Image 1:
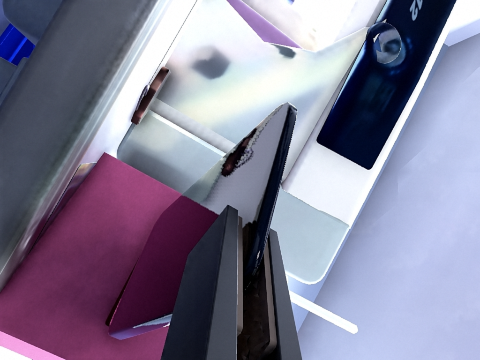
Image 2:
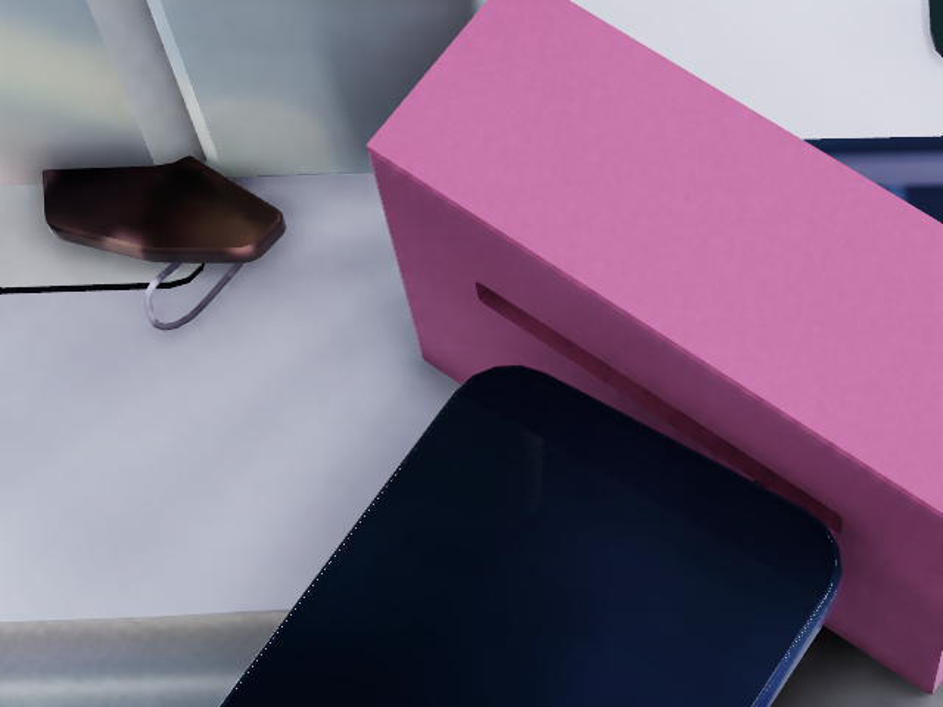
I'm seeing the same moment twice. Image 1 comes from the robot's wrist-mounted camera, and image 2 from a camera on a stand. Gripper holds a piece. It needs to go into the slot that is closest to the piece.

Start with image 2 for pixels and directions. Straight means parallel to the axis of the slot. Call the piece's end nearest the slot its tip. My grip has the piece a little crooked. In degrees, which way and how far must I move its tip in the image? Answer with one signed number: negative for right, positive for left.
-2.1°

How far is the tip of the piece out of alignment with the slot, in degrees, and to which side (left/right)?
2.1 degrees, left

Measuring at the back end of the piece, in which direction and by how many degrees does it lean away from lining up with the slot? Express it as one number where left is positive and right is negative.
-2.1°

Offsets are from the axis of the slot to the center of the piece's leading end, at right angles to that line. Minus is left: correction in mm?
-7.9 mm

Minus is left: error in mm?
7.9 mm

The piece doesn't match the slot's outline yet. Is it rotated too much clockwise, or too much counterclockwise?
It's rotated too much counterclockwise.

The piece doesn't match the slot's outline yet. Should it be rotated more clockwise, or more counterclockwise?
It should be rotated more clockwise.

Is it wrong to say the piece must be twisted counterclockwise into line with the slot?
Yes

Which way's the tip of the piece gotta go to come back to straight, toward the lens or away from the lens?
Toward

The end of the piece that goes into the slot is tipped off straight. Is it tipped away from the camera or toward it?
away
